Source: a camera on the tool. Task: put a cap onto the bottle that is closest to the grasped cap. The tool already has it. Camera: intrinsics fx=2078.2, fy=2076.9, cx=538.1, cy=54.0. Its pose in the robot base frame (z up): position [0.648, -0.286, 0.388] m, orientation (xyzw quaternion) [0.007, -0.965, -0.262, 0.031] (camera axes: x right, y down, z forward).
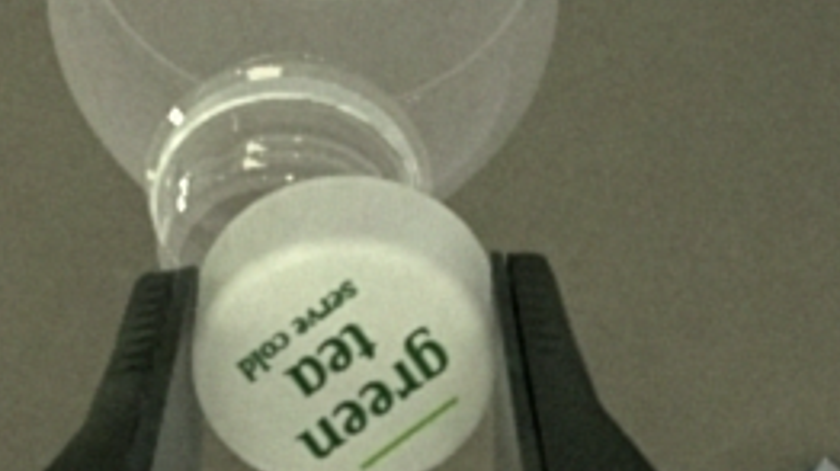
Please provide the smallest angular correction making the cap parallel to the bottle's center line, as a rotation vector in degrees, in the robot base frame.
[-5, 1, 0]
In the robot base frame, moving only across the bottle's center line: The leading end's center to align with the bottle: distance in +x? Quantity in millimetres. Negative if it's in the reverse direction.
7.2
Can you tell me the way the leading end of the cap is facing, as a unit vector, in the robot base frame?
[0.01, 0.08, -1.00]
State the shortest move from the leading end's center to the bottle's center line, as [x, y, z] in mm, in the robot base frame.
[7.2, 2.5, 0.0]
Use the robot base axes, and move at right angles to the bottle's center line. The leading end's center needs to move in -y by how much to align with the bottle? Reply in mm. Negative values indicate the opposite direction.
-2.5
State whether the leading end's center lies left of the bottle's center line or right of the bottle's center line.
right
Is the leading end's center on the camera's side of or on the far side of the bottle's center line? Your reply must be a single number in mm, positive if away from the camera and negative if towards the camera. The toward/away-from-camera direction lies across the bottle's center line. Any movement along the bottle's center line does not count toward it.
-3.0
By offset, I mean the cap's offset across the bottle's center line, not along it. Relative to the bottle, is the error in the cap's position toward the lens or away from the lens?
Toward the lens
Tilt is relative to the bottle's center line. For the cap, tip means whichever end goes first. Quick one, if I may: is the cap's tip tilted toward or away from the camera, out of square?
Away
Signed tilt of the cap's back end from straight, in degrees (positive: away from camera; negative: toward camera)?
-4.7°
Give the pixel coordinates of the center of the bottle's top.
x=281, y=273
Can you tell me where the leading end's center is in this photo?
x=347, y=304
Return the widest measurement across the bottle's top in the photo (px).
233 px
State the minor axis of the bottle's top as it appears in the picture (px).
186 px
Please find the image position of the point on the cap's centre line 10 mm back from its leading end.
x=345, y=359
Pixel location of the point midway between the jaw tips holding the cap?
x=349, y=385
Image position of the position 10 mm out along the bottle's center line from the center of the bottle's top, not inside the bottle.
x=276, y=331
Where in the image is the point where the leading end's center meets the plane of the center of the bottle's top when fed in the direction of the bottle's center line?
x=349, y=253
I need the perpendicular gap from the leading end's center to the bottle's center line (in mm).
7.7 mm
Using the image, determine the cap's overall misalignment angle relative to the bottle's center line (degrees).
4.7°
